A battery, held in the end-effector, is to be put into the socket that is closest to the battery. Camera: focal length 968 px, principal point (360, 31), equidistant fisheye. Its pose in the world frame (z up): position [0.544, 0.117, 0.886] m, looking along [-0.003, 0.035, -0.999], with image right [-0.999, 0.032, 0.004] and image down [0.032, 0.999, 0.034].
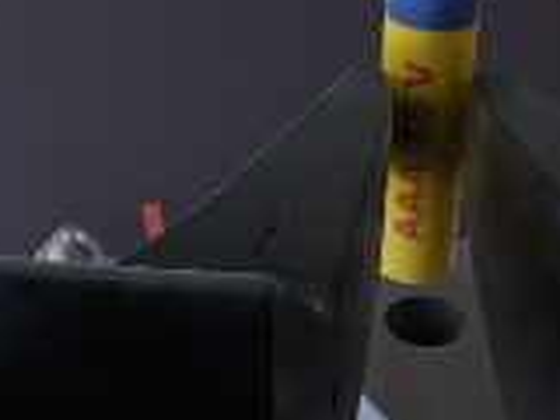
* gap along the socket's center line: 11.3 mm
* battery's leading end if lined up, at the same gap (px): (432, 251)
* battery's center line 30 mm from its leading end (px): (429, 41)
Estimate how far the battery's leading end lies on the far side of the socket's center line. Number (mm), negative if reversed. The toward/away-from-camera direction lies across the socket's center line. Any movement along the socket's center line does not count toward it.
-3.0
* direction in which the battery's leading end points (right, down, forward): [-0.04, 0.93, 0.37]
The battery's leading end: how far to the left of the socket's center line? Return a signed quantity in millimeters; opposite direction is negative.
2.5
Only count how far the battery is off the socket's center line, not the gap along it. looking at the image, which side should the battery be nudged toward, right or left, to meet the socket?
right
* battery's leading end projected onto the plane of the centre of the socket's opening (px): (405, 332)
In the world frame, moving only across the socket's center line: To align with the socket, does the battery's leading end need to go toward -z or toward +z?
-z
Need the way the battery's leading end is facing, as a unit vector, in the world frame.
[0.07, 0.94, -0.34]
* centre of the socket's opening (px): (425, 320)
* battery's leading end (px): (412, 262)
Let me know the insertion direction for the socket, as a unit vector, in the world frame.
[0.08, 0.94, -0.33]
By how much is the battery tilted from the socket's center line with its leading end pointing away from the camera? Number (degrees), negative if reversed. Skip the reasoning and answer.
0
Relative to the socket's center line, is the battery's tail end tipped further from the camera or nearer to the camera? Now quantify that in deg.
0°
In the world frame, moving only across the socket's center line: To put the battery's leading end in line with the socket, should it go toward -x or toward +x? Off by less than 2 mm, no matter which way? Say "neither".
-x
